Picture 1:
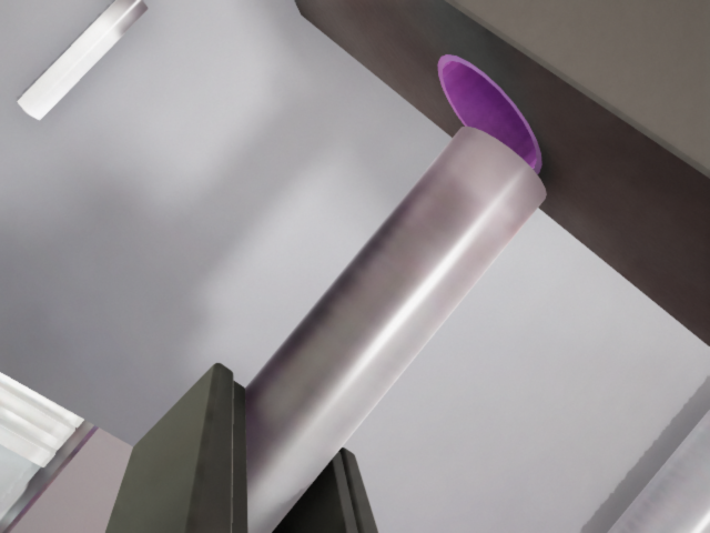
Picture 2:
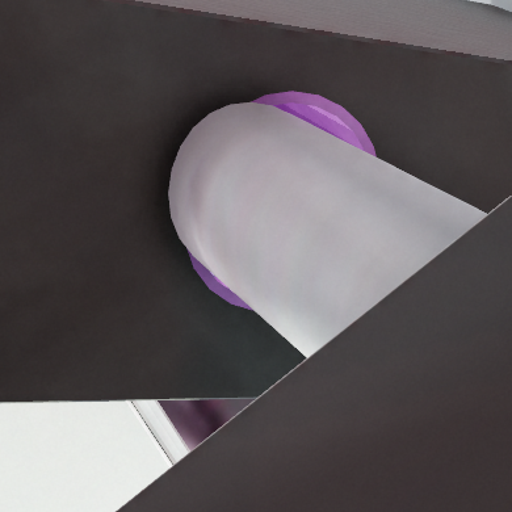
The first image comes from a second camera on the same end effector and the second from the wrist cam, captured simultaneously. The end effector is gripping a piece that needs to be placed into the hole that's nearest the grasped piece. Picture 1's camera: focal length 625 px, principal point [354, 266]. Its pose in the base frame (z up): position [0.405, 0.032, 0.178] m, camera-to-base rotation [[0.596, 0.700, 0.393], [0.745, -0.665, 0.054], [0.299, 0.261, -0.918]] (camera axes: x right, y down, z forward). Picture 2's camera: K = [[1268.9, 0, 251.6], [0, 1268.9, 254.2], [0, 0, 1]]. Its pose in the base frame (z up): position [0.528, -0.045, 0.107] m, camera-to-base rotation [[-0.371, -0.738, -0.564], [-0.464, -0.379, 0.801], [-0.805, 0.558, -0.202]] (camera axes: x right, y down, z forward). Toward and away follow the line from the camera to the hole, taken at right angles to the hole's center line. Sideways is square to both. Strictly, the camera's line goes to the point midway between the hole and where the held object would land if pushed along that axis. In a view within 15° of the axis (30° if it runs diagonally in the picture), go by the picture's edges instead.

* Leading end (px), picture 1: [506, 158]
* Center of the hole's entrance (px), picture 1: [487, 118]
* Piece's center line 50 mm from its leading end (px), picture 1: [334, 367]
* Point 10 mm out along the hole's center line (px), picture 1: [448, 153]
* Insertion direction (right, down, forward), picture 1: [0.74, -0.66, 0.05]
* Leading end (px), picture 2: [247, 188]
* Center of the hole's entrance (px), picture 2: [286, 205]
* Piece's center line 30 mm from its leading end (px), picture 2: [367, 270]
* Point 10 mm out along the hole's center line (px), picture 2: [330, 236]
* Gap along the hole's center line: 2.9 mm
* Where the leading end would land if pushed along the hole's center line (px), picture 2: [235, 179]
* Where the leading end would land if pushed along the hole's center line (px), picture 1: [518, 148]
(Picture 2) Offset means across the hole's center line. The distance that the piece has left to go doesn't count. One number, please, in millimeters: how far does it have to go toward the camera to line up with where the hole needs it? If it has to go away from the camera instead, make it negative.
-8.0 mm
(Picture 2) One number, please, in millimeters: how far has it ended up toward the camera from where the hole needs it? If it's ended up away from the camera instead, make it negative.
+8.0 mm
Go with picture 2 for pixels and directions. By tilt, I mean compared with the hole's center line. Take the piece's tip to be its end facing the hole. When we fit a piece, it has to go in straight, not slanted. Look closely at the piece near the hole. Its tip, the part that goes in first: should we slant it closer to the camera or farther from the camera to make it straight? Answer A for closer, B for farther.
A
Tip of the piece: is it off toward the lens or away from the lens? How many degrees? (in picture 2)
Away from the lens, 8.5°
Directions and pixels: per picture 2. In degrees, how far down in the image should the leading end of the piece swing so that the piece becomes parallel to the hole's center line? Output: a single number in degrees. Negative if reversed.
-0.9
